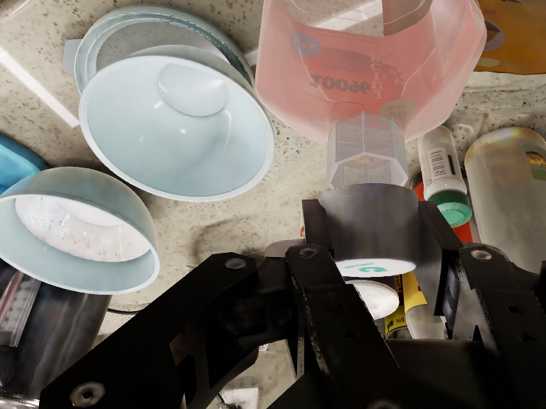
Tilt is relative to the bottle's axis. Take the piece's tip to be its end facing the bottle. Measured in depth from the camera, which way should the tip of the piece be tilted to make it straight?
Away from the camera
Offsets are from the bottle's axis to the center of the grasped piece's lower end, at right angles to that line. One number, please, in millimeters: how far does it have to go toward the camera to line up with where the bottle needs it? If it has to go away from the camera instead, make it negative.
+2.4 mm
